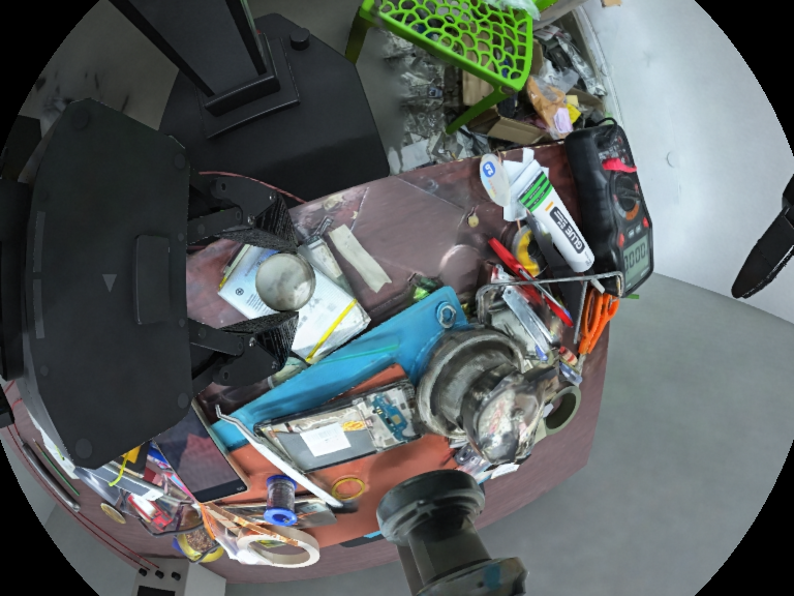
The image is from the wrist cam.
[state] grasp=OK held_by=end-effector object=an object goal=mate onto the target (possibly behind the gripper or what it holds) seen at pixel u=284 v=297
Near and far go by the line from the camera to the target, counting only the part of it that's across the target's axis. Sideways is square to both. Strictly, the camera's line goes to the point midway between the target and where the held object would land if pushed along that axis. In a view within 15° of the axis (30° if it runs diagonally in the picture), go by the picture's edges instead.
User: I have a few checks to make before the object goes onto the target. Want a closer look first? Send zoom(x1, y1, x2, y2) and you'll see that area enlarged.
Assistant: zoom(110, 130, 470, 490)
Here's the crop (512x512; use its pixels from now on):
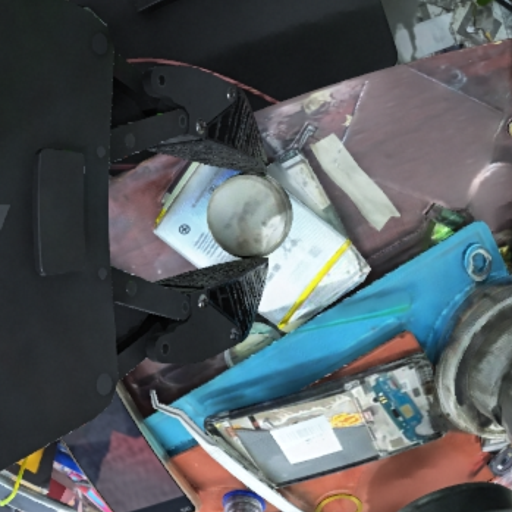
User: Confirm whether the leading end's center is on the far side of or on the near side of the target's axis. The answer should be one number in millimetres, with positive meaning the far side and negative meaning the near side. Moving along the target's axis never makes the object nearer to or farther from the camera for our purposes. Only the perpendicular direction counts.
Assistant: -15.6
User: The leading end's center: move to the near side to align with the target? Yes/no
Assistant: no
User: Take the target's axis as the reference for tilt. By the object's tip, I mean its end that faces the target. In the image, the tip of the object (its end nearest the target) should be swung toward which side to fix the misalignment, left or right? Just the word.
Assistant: left
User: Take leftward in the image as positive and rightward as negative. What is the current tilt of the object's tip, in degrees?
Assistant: -6°
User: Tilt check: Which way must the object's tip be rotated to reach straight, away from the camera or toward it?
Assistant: The tip must be rotated 12° toward the camera.
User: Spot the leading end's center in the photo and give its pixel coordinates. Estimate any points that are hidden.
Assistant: (251, 215)
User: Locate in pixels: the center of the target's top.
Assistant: (248, 237)
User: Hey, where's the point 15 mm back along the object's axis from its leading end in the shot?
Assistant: (248, 215)
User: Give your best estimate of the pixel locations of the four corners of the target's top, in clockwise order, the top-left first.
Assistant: (220, 134), (350, 242), (278, 327), (151, 231)
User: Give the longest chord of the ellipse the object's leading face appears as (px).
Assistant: 84
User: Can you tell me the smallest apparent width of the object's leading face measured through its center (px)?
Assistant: 81
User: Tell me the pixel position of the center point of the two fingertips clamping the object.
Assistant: (260, 214)
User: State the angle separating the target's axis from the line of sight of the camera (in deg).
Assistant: 18
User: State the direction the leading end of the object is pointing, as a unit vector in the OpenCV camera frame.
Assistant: [-0.25, -0.05, 0.97]
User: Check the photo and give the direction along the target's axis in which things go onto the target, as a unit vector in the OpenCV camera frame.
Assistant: [-0.23, -0.28, 0.93]
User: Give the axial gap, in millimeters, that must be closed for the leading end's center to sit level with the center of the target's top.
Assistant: Can't tell exactly at this size: about 0 to 24 mm. A closer look would help.
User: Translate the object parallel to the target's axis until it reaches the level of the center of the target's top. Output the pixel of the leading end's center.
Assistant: (255, 209)
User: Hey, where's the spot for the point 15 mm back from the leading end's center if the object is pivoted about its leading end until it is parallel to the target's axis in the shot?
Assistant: (247, 222)
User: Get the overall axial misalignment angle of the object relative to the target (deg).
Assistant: 13
